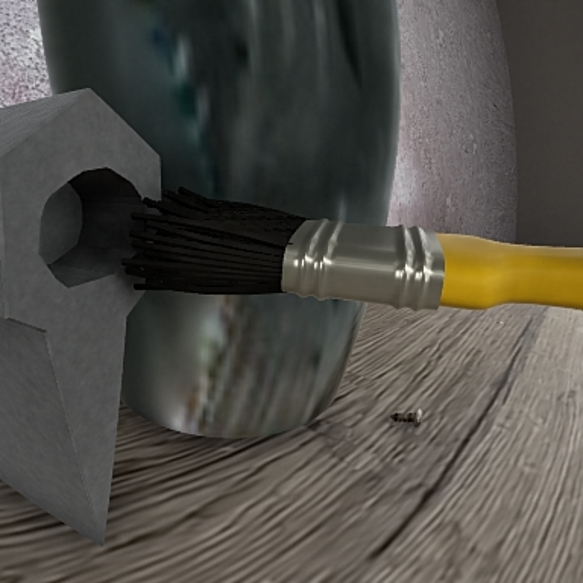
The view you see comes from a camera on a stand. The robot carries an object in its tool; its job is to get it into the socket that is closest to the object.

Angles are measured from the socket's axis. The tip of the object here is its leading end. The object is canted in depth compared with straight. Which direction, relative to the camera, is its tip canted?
Toward the camera
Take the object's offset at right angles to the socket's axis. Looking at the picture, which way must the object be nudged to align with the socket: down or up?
Up
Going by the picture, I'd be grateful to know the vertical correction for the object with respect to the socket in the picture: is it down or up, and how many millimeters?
Up, 1.5 mm
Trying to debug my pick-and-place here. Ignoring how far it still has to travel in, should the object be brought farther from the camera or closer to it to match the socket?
Closer
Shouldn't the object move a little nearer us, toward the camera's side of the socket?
Yes
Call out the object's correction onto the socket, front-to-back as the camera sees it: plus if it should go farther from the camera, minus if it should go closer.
-16.3 mm
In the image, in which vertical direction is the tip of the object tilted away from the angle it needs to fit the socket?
Up
